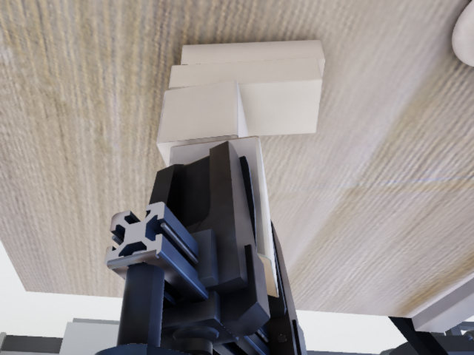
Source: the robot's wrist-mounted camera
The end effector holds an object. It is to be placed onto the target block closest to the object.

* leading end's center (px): [221, 169]
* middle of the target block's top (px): [206, 166]
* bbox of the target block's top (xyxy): [155, 133, 250, 195]
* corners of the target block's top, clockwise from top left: [155, 143], [238, 133], [250, 187], [179, 195]
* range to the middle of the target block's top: 14.9 cm
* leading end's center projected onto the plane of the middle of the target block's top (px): [221, 159]

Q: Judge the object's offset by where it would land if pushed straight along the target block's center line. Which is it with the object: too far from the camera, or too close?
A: Too close to the camera, 4.4 mm.

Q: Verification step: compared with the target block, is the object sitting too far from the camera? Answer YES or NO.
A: NO

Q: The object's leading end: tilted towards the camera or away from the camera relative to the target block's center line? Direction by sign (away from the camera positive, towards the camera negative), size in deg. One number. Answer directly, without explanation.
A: 1.4

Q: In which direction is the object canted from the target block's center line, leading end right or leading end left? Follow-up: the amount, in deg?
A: left, 1.2 degrees

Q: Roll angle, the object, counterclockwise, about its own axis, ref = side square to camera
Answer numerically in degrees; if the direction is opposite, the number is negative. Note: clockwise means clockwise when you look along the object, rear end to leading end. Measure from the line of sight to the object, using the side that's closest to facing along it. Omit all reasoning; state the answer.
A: 9.7
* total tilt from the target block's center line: 1.8 degrees
